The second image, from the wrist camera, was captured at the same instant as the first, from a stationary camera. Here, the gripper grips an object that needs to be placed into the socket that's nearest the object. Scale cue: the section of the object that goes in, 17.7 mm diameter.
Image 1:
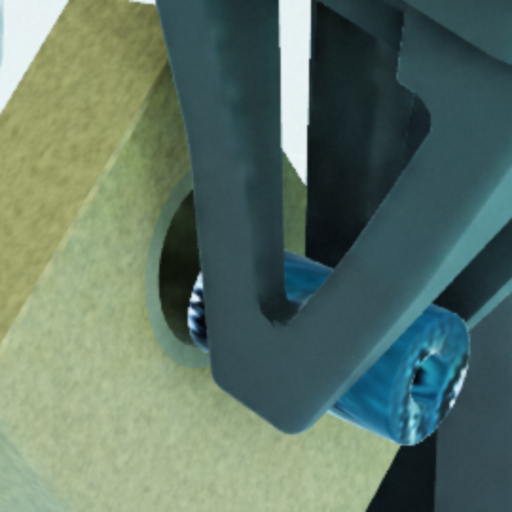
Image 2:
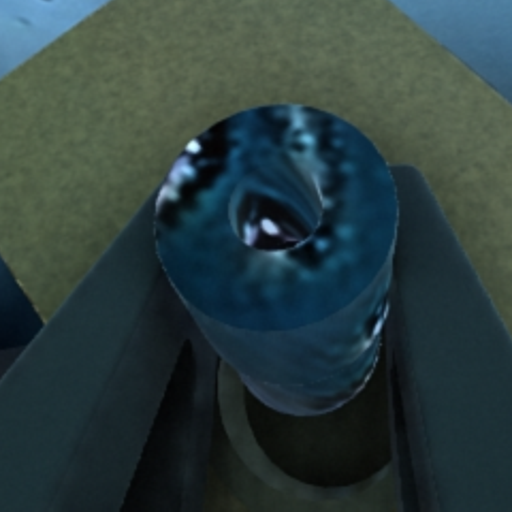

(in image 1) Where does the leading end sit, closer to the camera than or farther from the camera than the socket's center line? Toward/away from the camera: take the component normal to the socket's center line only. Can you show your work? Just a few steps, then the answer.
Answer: Leading end at (226, 292), socket at (211, 261)
Gap along the axis ≈ 1.4 mm
Pushed straight in, it lands at (217, 290)
Its miss has a component of 12.1 px farther from the camera
Scale that way ≈ 4.38 px/mm
Offset = 12.1 / 4.38 = 2.8 mm
Answer: farther
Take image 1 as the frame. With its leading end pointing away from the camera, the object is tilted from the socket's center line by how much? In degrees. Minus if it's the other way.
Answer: -2
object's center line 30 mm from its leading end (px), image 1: (412, 372)
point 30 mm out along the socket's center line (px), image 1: (403, 301)
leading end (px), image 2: (306, 334)
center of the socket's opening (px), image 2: (320, 377)
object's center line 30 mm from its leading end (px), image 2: (279, 218)
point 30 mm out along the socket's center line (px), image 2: (290, 352)
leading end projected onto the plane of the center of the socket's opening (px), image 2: (307, 336)
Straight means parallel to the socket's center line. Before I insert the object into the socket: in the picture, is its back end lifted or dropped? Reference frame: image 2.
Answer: Lifted
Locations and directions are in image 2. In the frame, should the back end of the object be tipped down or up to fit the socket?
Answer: down
